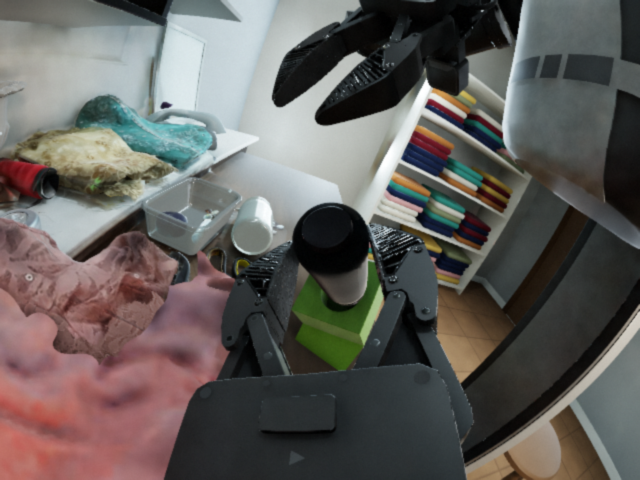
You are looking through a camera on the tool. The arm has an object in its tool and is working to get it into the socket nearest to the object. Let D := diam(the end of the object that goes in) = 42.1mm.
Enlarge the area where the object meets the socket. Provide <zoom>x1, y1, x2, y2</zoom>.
<zoom>250, 200, 430, 380</zoom>
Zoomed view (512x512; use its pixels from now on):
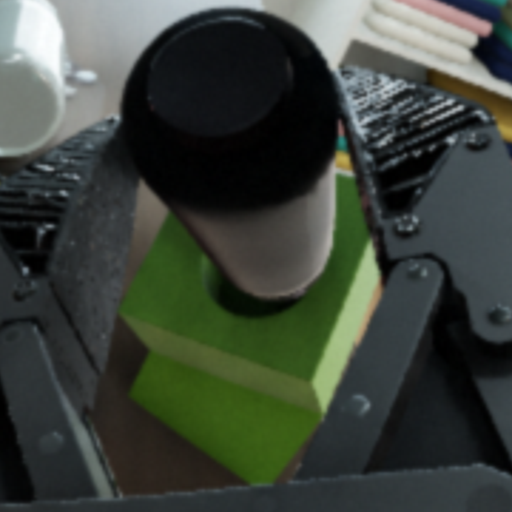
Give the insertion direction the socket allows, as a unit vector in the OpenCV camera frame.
[0.23, 0.58, 0.78]
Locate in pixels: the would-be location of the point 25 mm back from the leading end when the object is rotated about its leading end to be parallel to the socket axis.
(264, 217)
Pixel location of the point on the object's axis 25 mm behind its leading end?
(268, 230)
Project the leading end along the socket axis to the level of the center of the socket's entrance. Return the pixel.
(277, 257)
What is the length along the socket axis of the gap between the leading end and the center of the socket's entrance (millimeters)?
5
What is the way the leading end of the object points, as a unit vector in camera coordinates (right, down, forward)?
[0.18, 0.43, 0.88]
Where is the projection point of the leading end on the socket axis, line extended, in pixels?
(256, 256)
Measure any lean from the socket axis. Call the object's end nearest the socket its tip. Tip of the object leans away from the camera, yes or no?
Yes
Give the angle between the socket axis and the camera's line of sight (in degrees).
27
